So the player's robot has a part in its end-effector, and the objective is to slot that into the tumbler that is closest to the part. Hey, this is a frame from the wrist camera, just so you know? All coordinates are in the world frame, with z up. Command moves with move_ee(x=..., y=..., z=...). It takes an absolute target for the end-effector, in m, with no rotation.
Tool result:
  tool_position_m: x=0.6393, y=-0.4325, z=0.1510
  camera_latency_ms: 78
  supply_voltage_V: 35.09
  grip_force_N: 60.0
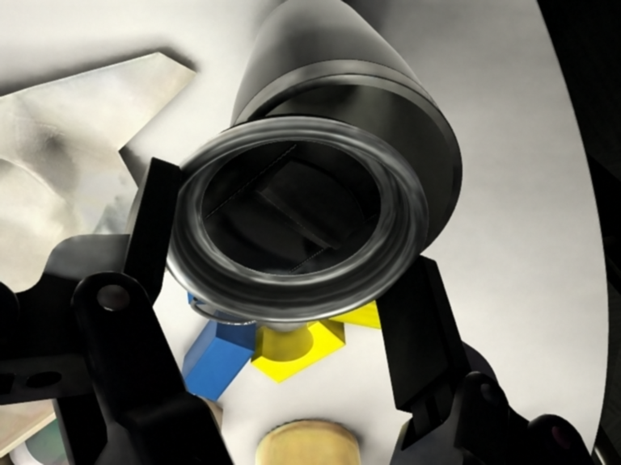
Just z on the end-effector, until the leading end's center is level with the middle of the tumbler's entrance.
move_ee(x=0.6393, y=-0.4325, z=0.1415)

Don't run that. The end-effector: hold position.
move_ee(x=0.6393, y=-0.4325, z=0.1510)
